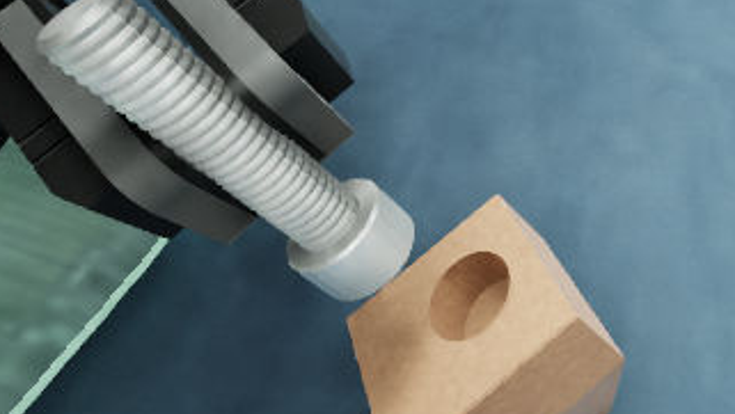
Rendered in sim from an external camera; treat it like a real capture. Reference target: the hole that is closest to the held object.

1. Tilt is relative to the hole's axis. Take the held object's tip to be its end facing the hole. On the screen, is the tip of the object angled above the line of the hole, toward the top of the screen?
No
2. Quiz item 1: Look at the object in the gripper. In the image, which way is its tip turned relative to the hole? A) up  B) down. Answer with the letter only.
B
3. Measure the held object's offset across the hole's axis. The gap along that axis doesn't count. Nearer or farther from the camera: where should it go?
nearer
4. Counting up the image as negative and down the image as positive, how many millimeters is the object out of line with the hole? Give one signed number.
+3.8 mm
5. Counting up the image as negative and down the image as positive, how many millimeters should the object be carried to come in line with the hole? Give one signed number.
-3.8 mm
